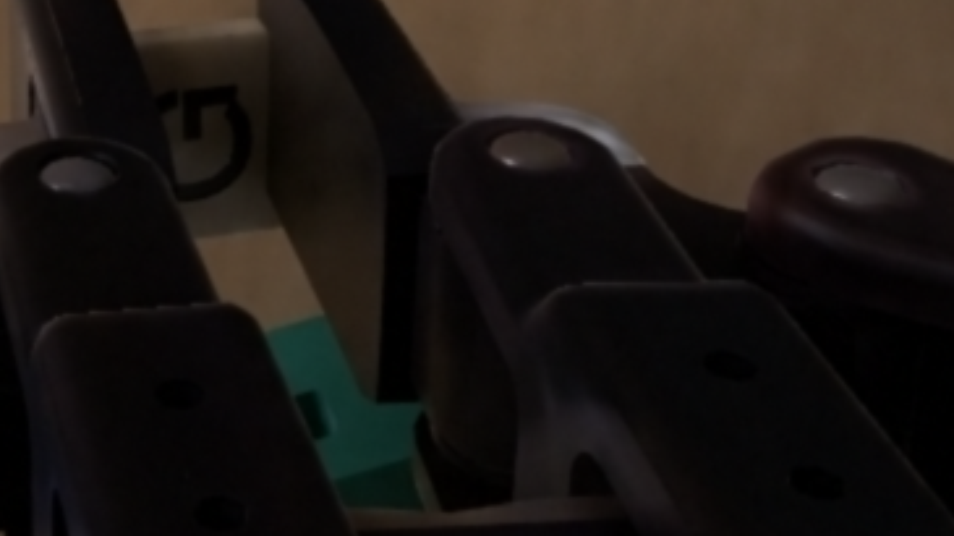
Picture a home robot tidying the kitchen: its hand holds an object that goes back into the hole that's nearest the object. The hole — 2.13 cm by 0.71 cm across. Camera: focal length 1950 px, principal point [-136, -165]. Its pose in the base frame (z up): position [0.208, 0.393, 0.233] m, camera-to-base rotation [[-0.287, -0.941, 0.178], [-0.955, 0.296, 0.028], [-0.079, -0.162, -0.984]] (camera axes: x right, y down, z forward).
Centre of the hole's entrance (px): [219, 443]
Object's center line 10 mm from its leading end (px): [179, 128]
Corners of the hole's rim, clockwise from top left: [102, 453], [319, 388], [341, 432], [116, 499]
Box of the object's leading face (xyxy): [72, 210, 293, 258]
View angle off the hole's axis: 54°
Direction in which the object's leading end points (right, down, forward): [0.06, 0.97, 0.24]
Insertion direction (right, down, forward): [0.29, 0.91, 0.29]
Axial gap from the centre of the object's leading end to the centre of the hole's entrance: 22.3 mm
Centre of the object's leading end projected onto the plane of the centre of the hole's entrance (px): [241, 440]
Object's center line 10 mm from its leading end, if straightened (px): [154, 136]
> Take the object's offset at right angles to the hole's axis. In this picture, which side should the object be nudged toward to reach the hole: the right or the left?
It should be nudged toward the left.
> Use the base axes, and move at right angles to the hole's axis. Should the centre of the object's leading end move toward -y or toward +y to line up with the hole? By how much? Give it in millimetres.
1.9 mm +y
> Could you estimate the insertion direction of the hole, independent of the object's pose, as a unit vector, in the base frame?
[-0.89, 0.00, -0.46]
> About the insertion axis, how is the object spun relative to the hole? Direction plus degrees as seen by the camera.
CCW 5°
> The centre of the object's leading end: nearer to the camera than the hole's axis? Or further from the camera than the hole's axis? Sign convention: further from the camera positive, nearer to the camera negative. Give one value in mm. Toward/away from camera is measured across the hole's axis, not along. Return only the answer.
-0.4
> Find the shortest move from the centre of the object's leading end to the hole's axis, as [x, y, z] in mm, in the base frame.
[0.2, 1.9, -0.5]
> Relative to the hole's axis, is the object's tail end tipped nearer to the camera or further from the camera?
Further
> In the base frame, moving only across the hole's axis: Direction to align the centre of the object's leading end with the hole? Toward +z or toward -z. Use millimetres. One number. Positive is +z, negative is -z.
-0.5
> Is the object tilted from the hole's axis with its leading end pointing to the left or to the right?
Left
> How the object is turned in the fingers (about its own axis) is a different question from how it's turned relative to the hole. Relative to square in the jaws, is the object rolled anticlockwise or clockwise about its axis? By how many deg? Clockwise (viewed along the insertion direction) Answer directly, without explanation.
7° anticlockwise
